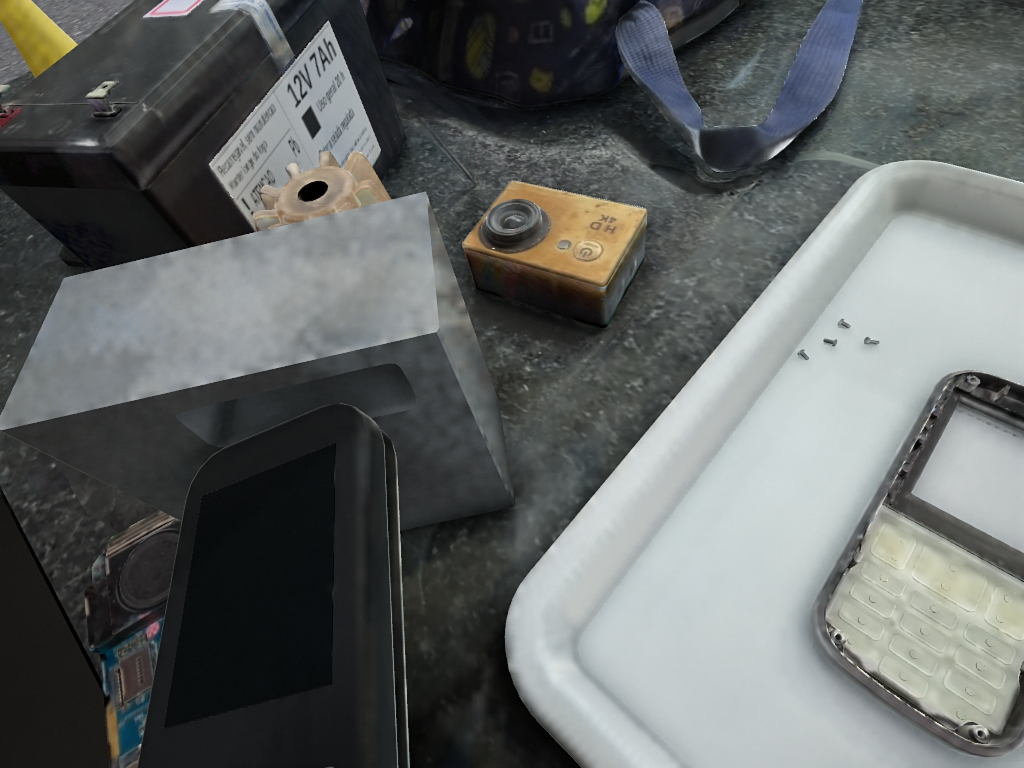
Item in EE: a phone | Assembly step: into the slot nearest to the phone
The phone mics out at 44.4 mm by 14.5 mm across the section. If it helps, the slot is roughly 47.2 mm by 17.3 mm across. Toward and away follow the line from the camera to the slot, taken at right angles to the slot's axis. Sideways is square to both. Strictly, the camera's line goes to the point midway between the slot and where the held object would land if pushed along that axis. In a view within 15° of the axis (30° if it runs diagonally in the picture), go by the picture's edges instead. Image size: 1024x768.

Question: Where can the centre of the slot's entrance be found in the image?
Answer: (301, 408)
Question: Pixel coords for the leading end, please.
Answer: (295, 437)
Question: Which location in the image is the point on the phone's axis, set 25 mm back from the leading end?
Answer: (286, 552)
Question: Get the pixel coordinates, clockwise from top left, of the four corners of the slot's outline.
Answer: (166, 412), (397, 361), (423, 406), (219, 451)
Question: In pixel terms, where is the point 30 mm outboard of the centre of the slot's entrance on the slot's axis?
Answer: (288, 552)
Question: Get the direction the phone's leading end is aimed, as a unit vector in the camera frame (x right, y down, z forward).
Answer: [-0.17, -0.81, 0.56]
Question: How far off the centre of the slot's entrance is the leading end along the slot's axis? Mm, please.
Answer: 2.7 mm
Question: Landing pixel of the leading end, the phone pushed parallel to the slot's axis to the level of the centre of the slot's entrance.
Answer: (296, 426)
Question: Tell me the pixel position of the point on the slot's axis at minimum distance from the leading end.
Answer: (300, 419)
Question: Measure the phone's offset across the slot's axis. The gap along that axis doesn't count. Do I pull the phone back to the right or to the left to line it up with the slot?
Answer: right
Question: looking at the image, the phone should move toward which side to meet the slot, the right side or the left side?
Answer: the right side
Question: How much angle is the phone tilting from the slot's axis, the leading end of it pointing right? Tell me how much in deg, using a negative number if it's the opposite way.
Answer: -0.8
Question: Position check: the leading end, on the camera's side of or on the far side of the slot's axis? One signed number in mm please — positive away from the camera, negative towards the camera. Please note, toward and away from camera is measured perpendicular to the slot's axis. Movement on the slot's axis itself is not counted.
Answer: 7.0
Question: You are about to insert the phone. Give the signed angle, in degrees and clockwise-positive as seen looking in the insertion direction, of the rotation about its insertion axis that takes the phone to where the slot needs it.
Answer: +13.4°
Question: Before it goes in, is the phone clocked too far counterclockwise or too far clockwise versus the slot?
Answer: counterclockwise
